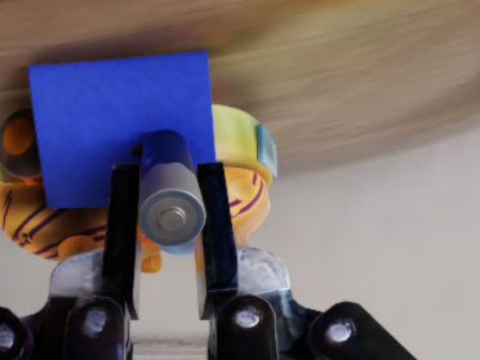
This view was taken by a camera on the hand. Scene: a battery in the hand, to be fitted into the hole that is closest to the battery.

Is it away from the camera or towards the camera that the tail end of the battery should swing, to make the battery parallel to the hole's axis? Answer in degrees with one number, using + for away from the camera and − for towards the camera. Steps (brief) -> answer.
Leading end at x=165, y=150
50 mm back along its center line: x=171, y=220
If it were straight, that would be at x=170, y=224
The difference has a component of 3.4 px towards the camera
At about 4.17 px/mm, that's 3.4 / 4.17 = 0.8 mm
Its tail end leans asin(0.8 / 50) = 1° that way, so its leading end points away from the camera
Answer: 1
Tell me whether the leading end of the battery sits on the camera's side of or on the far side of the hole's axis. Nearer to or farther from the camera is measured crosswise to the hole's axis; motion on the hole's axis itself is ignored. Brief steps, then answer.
Leading end at x=165, y=150, hole at x=167, y=161
Gap along the axis ≈ 2.0 mm
Pushed straight in, it lands at x=165, y=148
Its miss has a component of 13.6 px towards the camera
Scale that way ≈ 2.92 px/mm
Offset = 13.6 / 2.92 = 4.7 mm
Answer: Camera's side
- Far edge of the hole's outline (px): x=168, y=184
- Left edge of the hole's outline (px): x=142, y=163
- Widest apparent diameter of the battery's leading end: 45 px
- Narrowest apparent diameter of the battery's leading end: 42 px
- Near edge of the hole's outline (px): x=165, y=138
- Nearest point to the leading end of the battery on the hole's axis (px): x=167, y=163
